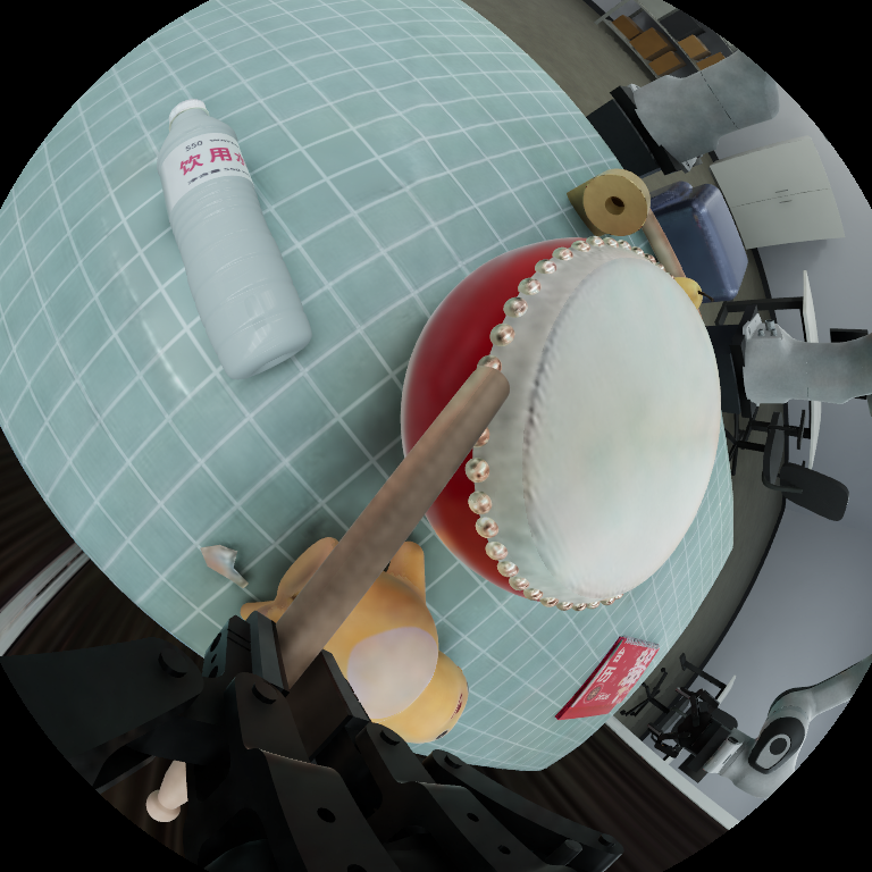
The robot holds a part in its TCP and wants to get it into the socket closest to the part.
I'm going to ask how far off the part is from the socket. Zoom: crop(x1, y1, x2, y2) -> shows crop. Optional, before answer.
crop(330, 40, 780, 490)
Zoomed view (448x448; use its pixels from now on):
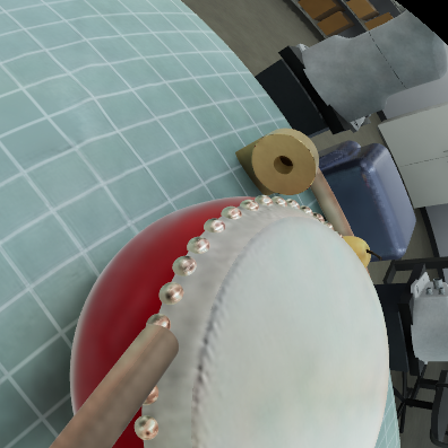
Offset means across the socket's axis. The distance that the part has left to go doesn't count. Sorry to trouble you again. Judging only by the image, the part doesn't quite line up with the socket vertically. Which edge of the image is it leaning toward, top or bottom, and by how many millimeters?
Bottom, 4.5 mm
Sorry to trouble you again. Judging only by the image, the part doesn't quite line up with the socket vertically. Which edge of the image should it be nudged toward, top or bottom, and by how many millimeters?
Top, 4.5 mm
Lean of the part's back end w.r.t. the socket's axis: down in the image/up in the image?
Down
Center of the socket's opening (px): (283, 165)
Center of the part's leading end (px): (164, 335)
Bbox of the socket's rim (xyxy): [273, 155, 293, 174]
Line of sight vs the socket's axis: 17 degrees
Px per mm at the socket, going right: 1.1
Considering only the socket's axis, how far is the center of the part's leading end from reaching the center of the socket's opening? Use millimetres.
Unclear at this size: probably 227 to 261 mm. A closer look would settle it.
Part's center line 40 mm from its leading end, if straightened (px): (104, 418)
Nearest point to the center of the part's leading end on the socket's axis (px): (164, 326)
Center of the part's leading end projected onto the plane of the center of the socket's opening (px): (282, 169)
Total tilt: 3 degrees
